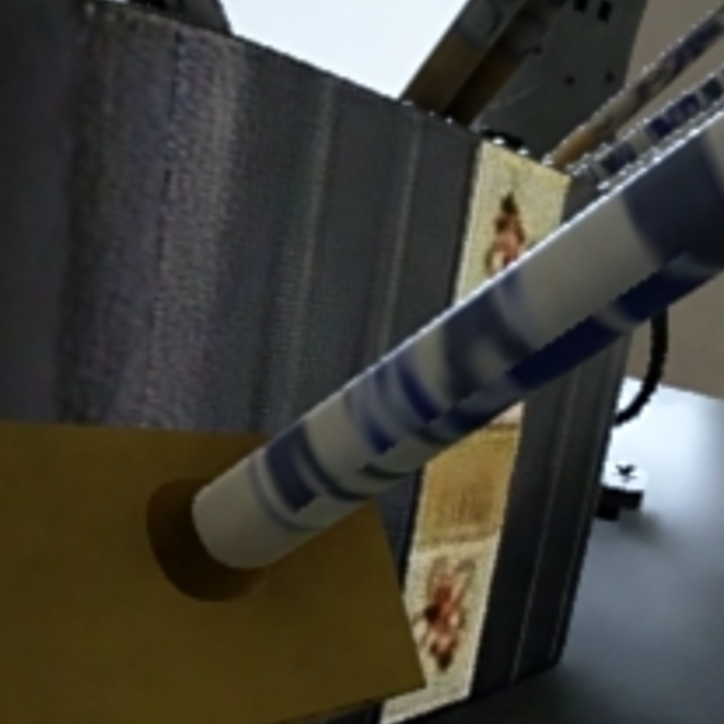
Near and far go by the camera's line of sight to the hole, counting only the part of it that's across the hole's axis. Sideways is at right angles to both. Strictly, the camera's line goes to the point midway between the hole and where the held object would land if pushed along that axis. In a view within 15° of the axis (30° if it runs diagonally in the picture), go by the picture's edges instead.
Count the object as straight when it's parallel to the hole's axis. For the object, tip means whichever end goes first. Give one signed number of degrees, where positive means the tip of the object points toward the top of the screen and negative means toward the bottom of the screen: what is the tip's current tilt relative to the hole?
-6

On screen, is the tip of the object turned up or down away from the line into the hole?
down

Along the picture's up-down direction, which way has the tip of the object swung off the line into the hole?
Downward
